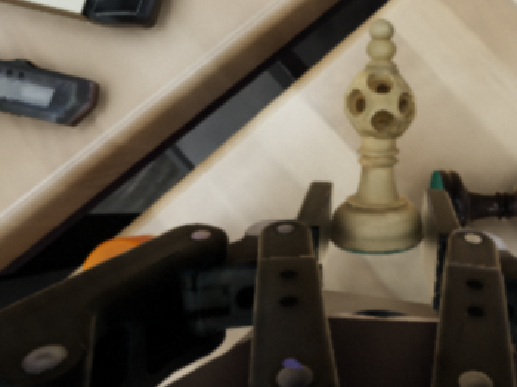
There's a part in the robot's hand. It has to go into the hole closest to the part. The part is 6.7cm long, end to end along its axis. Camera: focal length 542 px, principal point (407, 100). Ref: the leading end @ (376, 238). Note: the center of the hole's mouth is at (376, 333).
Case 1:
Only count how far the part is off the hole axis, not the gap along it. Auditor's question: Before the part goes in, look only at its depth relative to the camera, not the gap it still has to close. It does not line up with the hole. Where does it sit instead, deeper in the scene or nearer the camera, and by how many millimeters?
Deeper in the scene, 4 mm
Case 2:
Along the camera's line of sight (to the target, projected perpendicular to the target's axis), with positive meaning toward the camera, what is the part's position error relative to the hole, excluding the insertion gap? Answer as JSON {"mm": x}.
{"mm": -4}
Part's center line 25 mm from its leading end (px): (377, 159)
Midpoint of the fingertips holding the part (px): (377, 214)
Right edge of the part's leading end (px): (424, 238)
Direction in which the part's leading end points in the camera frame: [-0.02, 1.00, 0.09]
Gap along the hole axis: 29 mm
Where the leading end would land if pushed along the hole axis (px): (375, 327)
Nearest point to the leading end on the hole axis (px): (378, 243)
